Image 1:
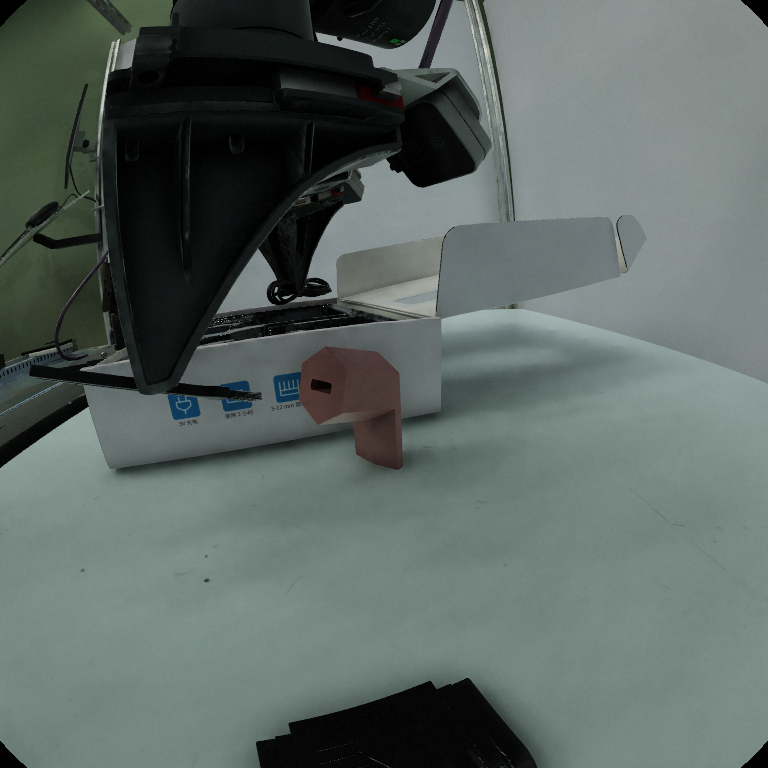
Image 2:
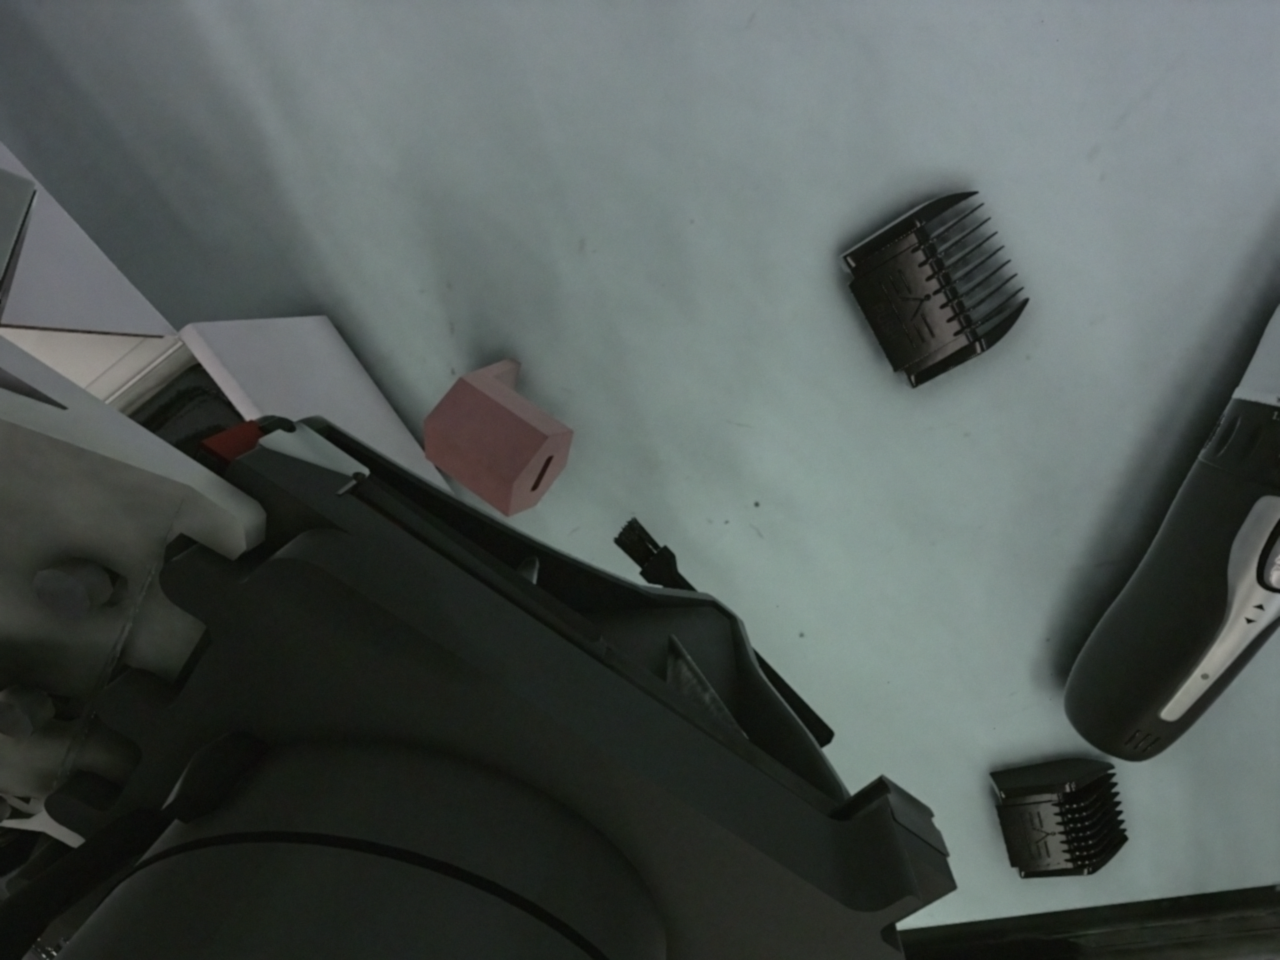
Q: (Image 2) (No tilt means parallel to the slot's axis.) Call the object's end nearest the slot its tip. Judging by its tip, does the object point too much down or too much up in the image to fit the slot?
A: up
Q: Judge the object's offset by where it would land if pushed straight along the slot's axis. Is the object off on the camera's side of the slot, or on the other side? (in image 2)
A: the other side
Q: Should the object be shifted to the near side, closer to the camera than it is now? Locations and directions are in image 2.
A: Yes
